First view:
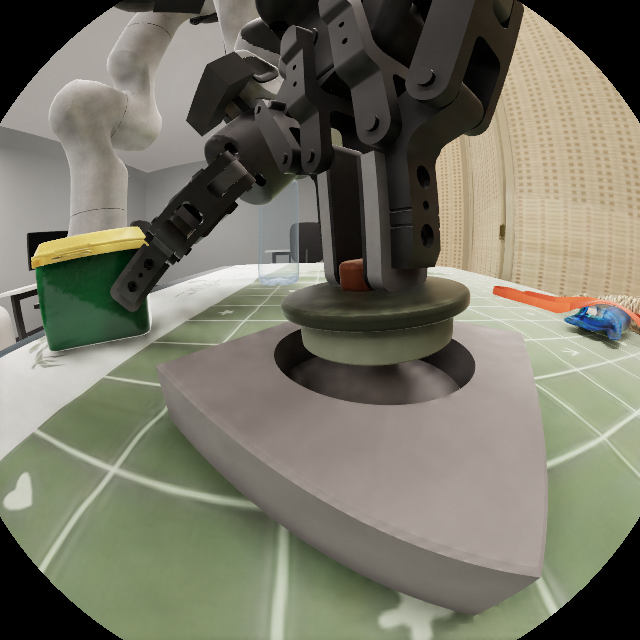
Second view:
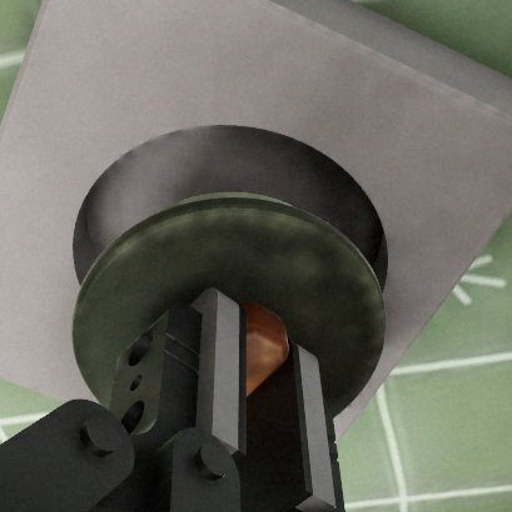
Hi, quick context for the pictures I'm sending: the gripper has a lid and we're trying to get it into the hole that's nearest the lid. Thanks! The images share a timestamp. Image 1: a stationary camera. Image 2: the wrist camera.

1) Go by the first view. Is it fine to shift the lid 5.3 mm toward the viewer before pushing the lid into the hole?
Not yet. Tilt the lid's rear end 6° to the right, pivoting on its leading end. Then make that move, and slide it straight in.
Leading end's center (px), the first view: (377, 331)
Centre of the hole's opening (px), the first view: (375, 347)
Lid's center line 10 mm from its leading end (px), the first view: (375, 301)
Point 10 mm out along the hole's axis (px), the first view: (377, 316)
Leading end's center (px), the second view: (228, 297)
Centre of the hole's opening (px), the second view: (230, 266)
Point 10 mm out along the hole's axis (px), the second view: (226, 296)
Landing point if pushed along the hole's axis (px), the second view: (229, 287)
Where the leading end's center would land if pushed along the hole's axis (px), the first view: (376, 341)
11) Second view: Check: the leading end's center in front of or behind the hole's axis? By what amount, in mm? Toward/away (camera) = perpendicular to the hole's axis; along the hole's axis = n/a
Behind, 5.3 mm
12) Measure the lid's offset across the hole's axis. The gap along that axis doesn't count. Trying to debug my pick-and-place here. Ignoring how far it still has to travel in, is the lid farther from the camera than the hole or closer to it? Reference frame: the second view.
Farther
